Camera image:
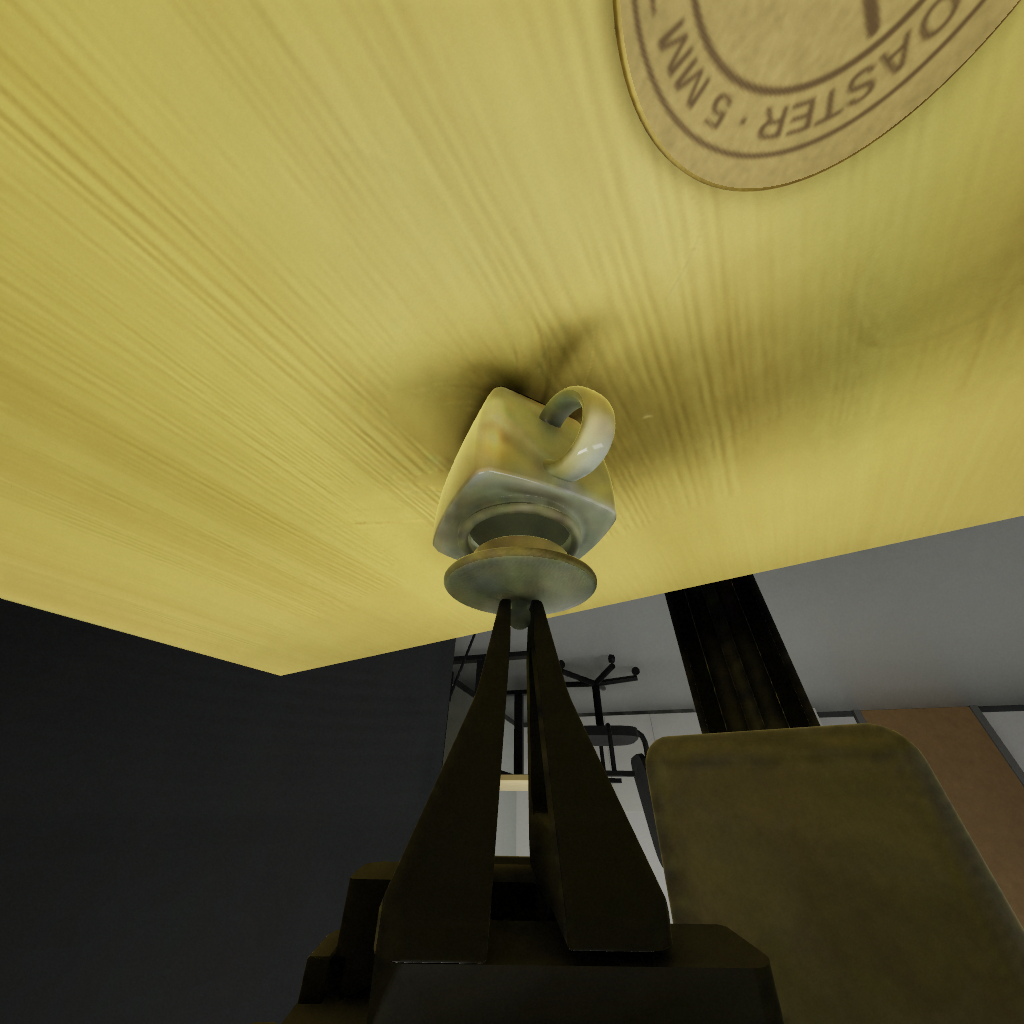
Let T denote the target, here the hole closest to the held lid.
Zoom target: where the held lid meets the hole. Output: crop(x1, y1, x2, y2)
crop(390, 450, 610, 670)
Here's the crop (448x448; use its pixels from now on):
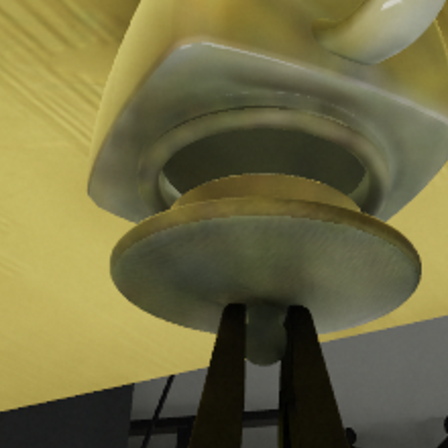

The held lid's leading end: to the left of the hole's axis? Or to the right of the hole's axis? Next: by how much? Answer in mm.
0.4 mm right

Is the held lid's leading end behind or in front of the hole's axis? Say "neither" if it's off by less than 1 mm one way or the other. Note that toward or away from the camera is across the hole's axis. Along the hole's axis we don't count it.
Behind

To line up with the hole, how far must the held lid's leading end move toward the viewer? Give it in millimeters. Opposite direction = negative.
+1.7

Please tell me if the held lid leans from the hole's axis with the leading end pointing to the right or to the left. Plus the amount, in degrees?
1 degree right

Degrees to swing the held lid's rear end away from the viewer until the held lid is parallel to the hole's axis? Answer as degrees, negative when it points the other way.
-4

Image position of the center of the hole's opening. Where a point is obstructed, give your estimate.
[263, 196]

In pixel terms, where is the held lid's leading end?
[265, 222]

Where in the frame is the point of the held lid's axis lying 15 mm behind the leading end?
[264, 298]

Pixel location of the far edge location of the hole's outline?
[263, 251]

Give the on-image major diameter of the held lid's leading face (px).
195

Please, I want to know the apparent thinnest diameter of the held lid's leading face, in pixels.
91

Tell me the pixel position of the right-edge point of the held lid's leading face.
[362, 223]

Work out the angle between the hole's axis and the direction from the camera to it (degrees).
56

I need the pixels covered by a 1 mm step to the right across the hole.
5.3

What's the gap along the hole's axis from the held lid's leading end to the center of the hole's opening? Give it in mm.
4.5 mm

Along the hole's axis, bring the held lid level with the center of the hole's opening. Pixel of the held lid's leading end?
[265, 202]

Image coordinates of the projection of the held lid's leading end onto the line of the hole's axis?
[263, 217]
